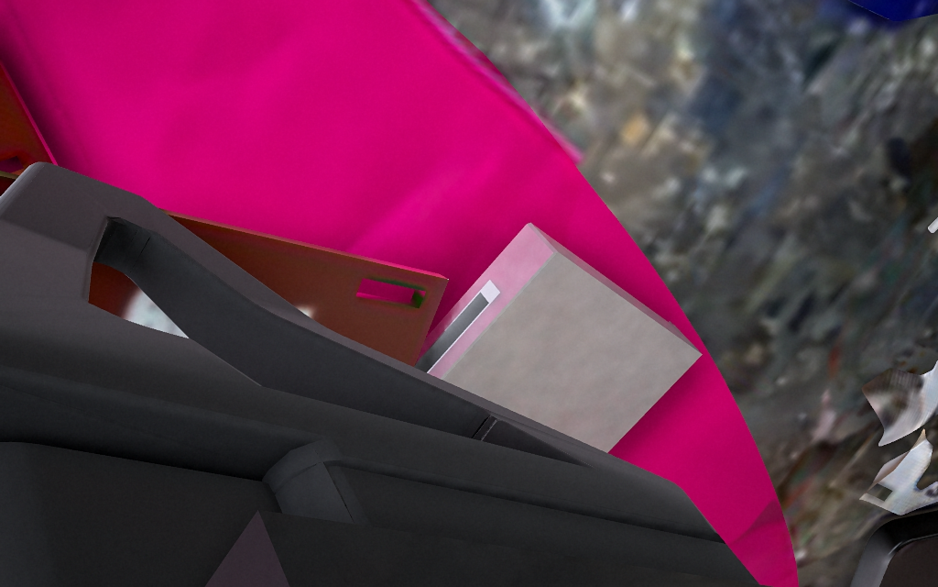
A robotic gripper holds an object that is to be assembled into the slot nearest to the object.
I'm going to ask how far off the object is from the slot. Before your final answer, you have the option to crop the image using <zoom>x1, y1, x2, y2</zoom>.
<zoom>20, 20, 580, 580</zoom>
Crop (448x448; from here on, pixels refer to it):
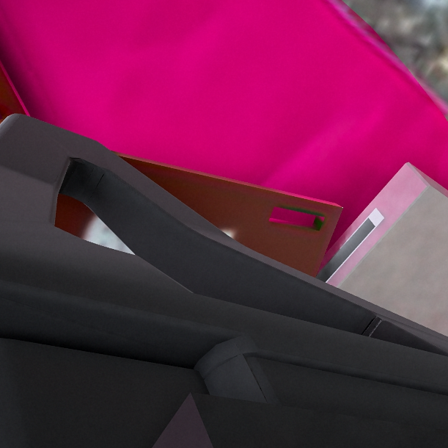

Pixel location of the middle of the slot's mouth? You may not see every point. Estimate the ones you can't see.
(328, 270)

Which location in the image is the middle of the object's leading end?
(315, 266)

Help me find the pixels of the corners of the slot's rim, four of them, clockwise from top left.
(368, 217), (375, 226), (289, 323), (283, 313)

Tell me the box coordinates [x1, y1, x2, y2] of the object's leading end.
[287, 203, 343, 327]

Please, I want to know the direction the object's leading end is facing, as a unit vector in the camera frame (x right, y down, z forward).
[0.67, 0.15, 0.73]

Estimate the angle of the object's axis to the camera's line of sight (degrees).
45

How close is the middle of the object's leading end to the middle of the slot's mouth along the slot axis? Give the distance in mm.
4.0 mm

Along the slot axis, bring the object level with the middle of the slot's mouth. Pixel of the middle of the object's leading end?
(327, 271)

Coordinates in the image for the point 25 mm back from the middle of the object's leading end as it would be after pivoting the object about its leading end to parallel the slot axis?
(231, 225)

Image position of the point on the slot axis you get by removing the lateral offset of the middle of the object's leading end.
(316, 265)

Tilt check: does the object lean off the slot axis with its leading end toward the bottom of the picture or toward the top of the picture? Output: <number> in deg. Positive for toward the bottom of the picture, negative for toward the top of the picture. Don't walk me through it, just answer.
-12

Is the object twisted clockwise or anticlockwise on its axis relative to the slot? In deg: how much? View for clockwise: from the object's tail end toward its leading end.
15 degrees anticlockwise

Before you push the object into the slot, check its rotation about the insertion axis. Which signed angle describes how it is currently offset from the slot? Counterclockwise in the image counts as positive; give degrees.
+15°

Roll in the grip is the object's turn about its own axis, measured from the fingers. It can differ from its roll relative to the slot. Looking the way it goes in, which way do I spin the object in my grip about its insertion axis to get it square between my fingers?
Clockwise

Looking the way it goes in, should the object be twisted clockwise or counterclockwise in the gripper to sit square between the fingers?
It should be twisted clockwise in the gripper.
